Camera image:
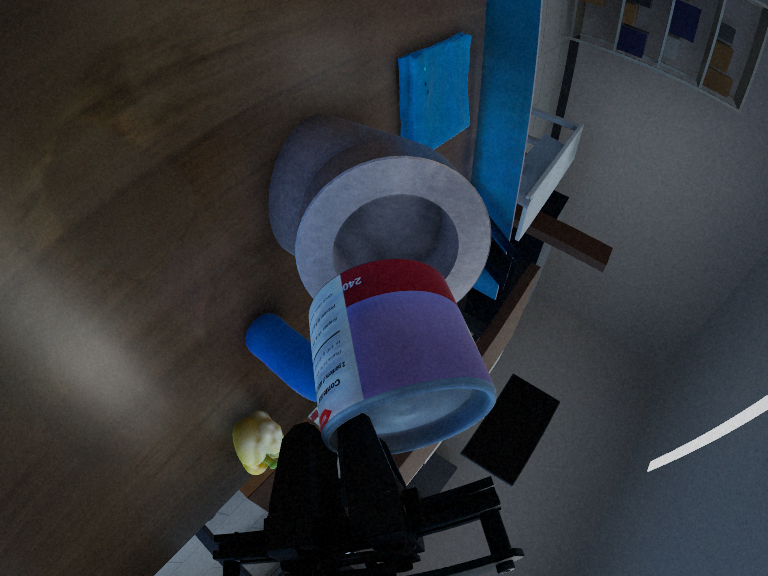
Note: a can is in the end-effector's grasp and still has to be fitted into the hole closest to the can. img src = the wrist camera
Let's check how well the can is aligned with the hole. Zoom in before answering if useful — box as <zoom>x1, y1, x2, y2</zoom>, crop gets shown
<zoom>100, 40, 520, 460</zoom>
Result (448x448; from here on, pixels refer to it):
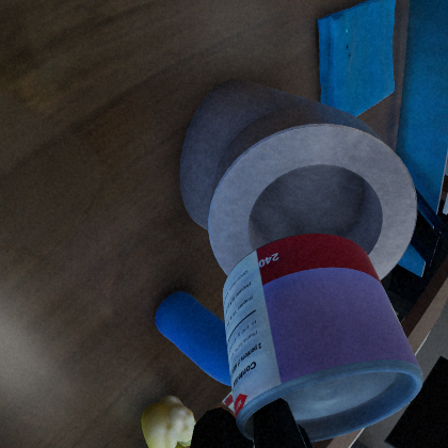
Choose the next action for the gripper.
Tilt the can's back end 14° toward the viewer, pivoting on its leading end. Shift the can 14.5 mm to the right and 3.5 mm toward the viewer. Then guide it straight in.
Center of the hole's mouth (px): (316, 228)
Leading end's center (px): (298, 287)
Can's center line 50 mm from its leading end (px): (329, 398)
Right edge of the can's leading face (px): (371, 266)
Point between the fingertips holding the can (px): (251, 415)
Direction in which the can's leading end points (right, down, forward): [-0.22, -0.74, 0.64]
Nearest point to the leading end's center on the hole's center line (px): (331, 272)
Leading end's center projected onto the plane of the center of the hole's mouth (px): (289, 242)
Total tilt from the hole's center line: 14°
